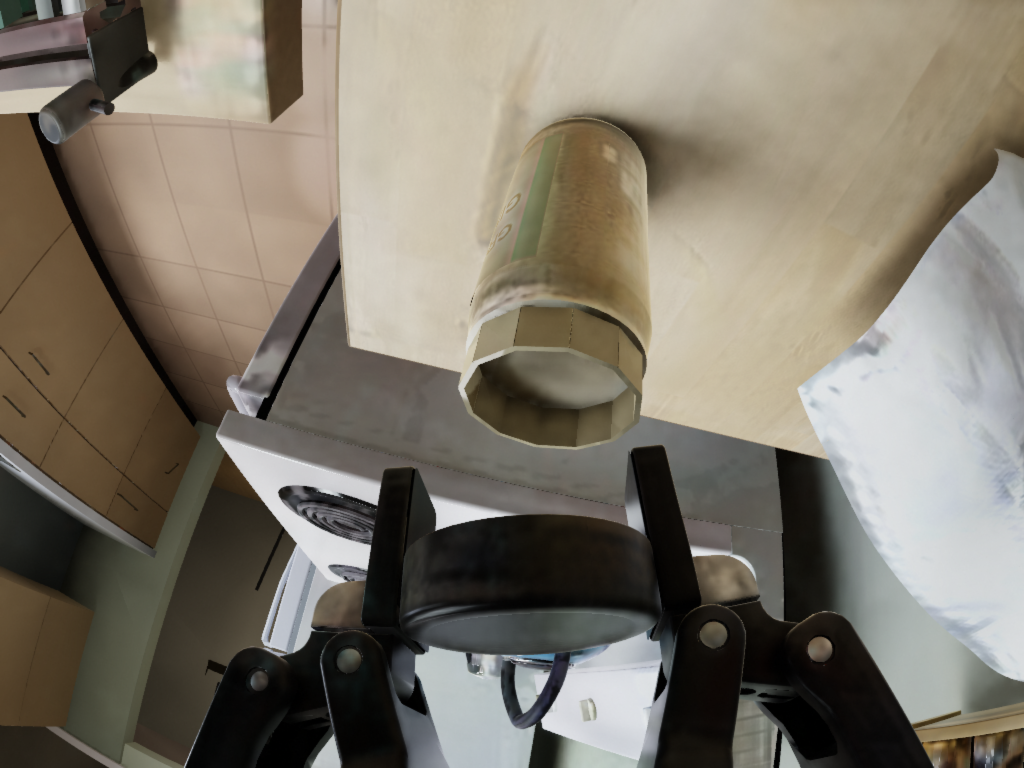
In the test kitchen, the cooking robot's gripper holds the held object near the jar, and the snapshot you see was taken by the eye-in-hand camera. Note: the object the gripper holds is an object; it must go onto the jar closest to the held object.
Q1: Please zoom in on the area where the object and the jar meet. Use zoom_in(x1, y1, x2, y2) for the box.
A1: zoom_in(270, 238, 800, 768)
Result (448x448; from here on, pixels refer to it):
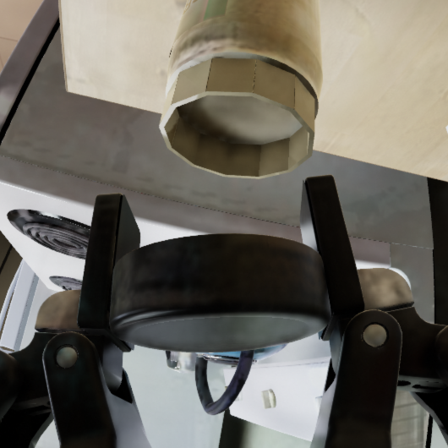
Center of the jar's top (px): [236, 141]
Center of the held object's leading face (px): [218, 274]
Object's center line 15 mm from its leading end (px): [221, 335]
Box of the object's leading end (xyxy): [113, 227, 321, 303]
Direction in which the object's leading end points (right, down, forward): [-0.03, -0.75, 0.66]
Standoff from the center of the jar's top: 37.1 mm
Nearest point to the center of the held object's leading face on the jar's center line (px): [217, 273]
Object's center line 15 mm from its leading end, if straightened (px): [208, 336]
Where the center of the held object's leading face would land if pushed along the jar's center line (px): [237, 142]
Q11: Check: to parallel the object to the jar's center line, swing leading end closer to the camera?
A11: Yes
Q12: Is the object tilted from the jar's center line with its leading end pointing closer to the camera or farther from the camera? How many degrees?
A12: Farther, 6°
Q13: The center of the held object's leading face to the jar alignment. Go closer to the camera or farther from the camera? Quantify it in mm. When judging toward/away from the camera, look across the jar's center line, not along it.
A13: Closer, 0.3 mm
